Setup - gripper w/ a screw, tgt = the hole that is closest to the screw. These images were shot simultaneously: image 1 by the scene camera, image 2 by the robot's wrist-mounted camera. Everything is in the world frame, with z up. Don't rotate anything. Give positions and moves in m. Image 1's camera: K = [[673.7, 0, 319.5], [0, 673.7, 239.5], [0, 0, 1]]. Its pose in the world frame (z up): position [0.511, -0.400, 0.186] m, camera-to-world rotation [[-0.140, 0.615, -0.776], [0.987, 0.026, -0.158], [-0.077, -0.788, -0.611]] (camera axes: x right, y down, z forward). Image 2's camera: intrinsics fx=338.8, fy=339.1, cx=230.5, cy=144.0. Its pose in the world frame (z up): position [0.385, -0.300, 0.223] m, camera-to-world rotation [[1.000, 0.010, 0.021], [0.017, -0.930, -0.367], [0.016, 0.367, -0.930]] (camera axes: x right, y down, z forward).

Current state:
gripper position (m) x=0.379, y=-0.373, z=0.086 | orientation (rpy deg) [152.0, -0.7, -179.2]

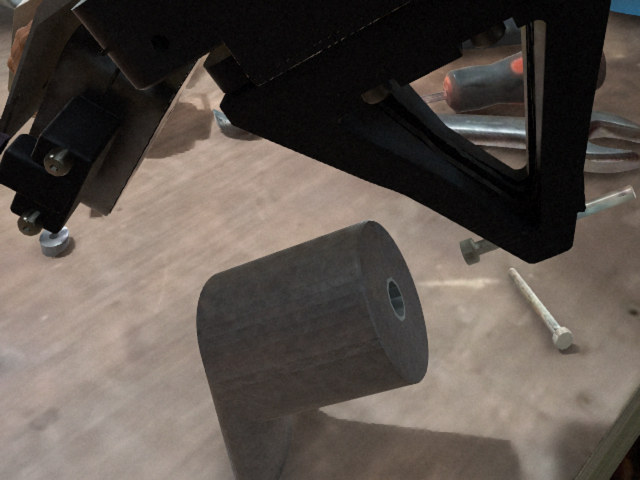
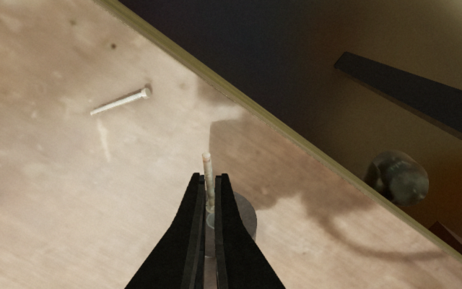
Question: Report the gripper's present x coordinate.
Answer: 0.379 m

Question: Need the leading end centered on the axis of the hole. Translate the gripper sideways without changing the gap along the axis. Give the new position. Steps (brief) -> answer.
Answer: Now at x=0.379, y=-0.373, z=0.086
Move by x=0.001, y=0.003, z=-0.006
x: 0.379 + 0.001 = 0.380
y: -0.373 + 0.003 = -0.370
z: 0.086 - 0.006 = 0.080
=> x=0.380, y=-0.370, z=0.080
